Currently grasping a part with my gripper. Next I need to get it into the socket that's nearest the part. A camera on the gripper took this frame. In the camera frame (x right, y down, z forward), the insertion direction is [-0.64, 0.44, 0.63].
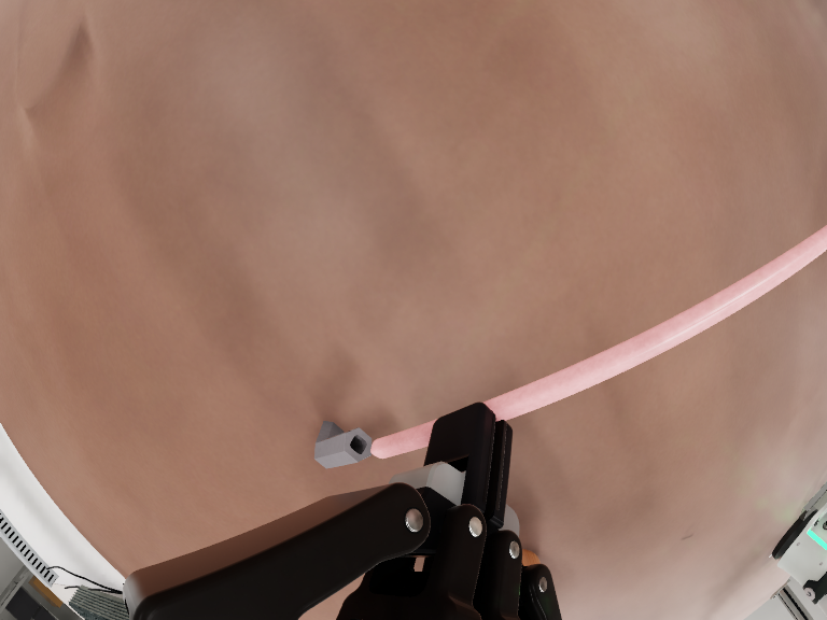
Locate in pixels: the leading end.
(375, 450)
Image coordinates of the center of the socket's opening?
(358, 444)
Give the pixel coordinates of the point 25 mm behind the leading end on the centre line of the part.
(416, 437)
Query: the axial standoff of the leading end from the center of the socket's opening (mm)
18.6
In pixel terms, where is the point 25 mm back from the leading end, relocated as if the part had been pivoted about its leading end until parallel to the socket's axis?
(412, 440)
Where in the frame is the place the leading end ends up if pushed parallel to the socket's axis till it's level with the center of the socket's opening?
(353, 455)
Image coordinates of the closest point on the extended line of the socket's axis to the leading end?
(380, 437)
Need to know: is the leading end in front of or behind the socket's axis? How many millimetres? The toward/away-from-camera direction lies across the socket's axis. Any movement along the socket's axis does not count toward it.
4.5 mm in front
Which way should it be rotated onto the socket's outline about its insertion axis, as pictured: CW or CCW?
CW
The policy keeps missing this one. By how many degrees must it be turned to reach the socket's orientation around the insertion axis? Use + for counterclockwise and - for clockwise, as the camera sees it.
-9.7°
